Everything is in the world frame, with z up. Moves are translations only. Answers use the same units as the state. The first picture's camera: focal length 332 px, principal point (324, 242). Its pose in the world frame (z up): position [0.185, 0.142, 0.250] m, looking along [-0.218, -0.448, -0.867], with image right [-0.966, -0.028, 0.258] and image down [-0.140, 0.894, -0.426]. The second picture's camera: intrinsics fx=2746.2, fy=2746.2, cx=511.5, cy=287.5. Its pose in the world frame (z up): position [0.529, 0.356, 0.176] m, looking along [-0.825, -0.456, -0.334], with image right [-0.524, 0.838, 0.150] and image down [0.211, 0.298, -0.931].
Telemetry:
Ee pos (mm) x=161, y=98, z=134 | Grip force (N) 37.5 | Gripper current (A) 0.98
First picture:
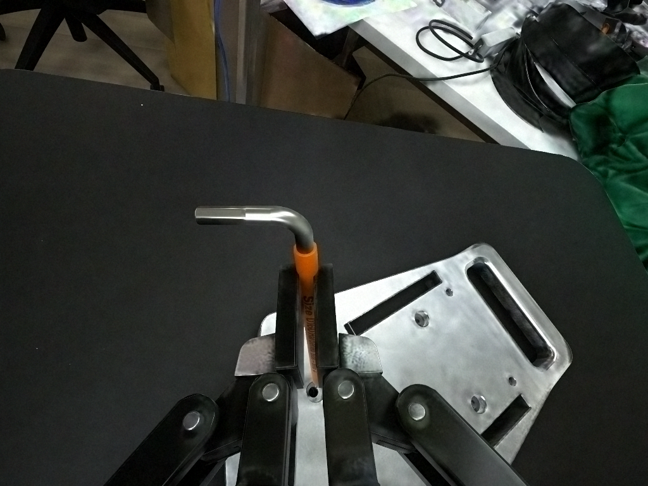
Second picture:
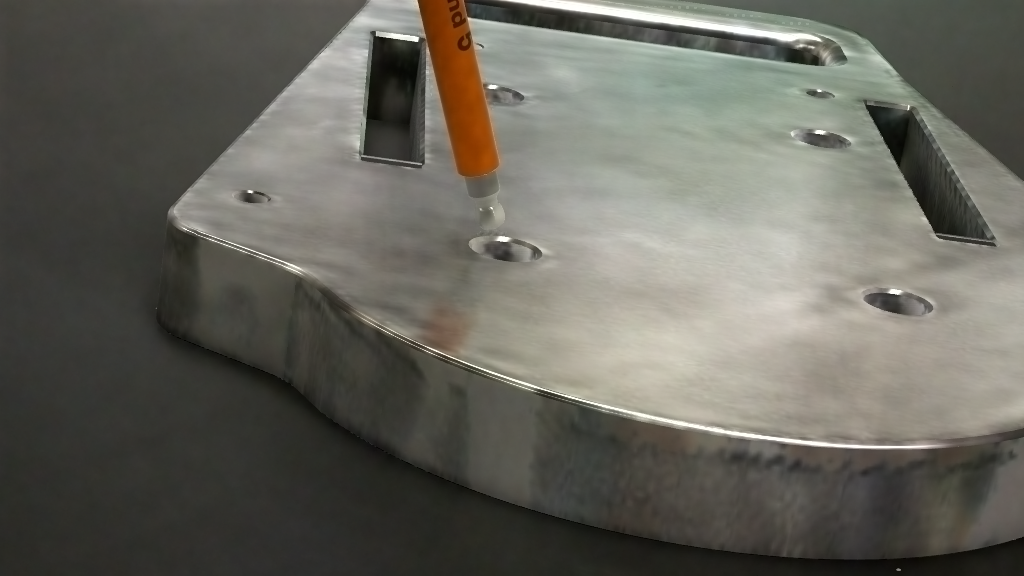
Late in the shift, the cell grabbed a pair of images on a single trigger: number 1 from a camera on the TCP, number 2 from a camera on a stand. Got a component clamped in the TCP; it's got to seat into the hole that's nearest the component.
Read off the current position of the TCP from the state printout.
x=161, y=98, z=134

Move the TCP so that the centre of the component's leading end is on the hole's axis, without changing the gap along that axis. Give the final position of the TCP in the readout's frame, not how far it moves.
x=162, y=102, z=134

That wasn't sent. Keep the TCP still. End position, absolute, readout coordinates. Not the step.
x=161, y=98, z=134
